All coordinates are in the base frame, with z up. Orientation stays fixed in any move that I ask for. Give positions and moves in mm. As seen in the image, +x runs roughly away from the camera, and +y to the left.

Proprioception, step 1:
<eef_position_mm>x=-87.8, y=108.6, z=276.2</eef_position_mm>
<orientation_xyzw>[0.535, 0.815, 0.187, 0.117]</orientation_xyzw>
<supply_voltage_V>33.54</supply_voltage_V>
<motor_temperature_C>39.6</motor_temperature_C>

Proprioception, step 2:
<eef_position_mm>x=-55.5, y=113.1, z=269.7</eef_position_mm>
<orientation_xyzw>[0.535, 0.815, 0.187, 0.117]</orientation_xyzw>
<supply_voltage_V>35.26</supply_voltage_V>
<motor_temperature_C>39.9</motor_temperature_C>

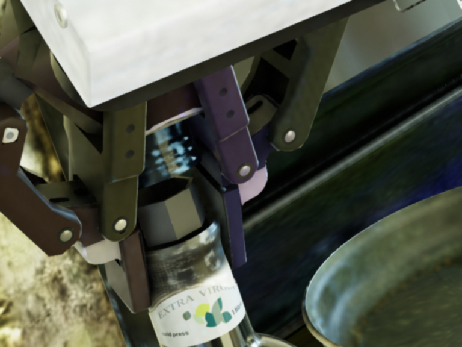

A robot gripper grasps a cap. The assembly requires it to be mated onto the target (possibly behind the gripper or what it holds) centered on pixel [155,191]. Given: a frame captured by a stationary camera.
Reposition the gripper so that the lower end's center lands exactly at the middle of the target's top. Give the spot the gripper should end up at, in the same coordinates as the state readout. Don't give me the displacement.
x=-52.9, y=115.3, z=264.4
